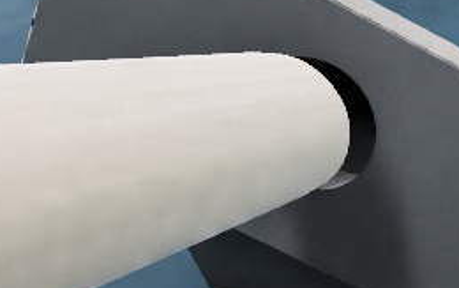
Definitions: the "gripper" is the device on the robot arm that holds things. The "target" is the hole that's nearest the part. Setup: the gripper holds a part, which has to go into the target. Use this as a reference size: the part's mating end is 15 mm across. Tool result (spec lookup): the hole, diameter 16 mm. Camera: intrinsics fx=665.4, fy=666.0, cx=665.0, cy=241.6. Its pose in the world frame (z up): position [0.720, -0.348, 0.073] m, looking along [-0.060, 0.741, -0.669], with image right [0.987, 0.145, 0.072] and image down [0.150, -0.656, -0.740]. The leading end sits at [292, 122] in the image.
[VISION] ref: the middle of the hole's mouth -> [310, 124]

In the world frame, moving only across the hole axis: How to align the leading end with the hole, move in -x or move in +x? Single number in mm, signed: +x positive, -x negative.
-3.0
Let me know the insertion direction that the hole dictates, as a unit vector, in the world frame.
[-0.08, 0.89, -0.46]
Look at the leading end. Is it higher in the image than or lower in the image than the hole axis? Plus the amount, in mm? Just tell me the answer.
Higher, 0.5 mm
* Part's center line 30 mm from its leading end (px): [25, 175]
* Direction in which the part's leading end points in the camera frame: [0.04, -0.29, 0.96]
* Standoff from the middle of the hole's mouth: 9.0 mm
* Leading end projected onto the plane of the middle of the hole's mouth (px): [334, 116]
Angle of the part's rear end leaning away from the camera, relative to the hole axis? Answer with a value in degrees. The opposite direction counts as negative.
1
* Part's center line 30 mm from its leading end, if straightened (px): [29, 159]
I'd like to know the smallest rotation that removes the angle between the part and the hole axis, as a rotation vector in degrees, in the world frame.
[-2, 0, 1]
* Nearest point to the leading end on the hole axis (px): [265, 131]
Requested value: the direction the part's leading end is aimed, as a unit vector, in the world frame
[-0.06, 0.90, -0.43]
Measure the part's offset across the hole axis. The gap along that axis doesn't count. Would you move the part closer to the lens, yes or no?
No
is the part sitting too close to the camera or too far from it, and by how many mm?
too close to the camera, 3.2 mm
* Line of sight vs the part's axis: 32°
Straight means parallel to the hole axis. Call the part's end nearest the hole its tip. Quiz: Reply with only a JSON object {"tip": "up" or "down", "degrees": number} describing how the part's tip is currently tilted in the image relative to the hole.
{"tip": "up", "degrees": 2}
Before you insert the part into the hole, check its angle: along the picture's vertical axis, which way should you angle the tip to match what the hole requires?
Down
